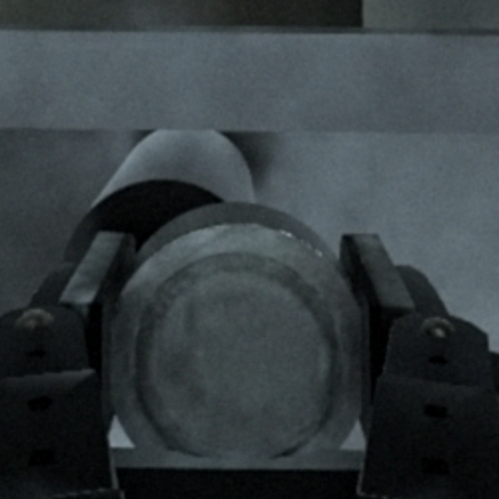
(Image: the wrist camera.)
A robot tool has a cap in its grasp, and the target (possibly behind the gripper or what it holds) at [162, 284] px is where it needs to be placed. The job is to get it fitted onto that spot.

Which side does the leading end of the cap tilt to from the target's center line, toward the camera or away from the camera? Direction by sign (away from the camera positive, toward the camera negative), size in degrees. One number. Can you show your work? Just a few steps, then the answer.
If it were straight, the cap would be seen about 19° from end-on
It's seen about 22° from end-on
Its rear end leans 22 - 19 = 3° away from the camera, so its leading end points toward the camera
Final answer: -3

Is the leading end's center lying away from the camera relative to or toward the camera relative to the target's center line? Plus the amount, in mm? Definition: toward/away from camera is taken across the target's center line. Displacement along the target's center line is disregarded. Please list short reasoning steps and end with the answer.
Leading end at x=236, y=324, target at x=162, y=284
Gap along the axis ≈ 24.2 mm
Pushed straight on, it lands at x=234, y=279
Its miss has a component of 13.4 px toward the camera
Scale that way ≈ 5.3 px/mm
Offset = 13.4 / 5.3 = 2.5 mm
Final answer: Toward, 2.5 mm

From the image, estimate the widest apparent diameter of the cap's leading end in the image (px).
247 px

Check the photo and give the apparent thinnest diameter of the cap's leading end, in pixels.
241 px

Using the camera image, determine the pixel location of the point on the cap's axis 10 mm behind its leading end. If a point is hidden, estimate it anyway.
x=236, y=351

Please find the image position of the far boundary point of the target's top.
x=149, y=391

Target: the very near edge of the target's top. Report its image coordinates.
x=174, y=178

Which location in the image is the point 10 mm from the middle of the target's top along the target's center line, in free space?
x=157, y=301

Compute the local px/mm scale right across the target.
5.1
